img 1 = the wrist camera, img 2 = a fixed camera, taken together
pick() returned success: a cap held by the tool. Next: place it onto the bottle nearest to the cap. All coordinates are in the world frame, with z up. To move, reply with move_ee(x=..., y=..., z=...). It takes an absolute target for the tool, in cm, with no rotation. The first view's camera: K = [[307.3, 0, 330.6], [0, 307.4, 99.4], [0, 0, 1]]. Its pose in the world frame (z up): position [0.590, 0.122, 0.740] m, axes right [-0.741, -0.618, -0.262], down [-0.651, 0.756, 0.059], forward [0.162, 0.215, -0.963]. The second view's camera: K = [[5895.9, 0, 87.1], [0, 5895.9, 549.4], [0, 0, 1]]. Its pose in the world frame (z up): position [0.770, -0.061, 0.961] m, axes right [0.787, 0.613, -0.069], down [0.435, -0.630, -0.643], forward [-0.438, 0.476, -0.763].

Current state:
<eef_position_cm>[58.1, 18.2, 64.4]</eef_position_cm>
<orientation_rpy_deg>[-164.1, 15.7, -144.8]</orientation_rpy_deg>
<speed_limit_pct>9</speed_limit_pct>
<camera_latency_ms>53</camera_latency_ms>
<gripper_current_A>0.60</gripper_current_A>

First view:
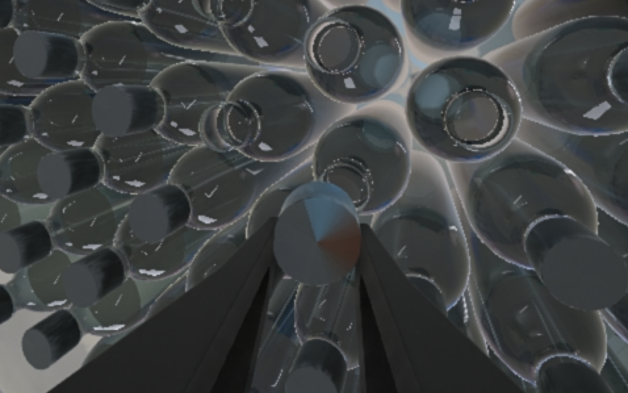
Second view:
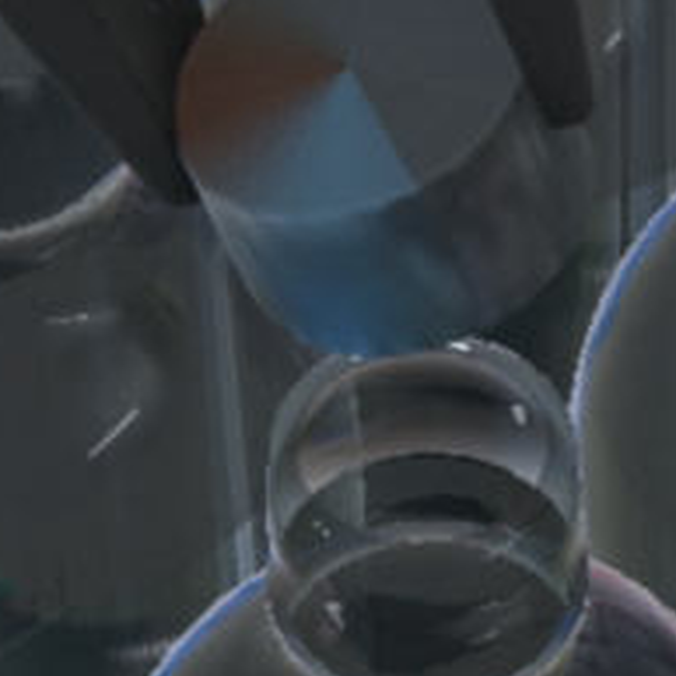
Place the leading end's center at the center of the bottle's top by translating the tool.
move_ee(x=57.9, y=18.4, z=61.4)
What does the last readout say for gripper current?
0.60 A
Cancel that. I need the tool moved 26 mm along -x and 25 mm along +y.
move_ee(x=55.5, y=20.7, z=64.4)
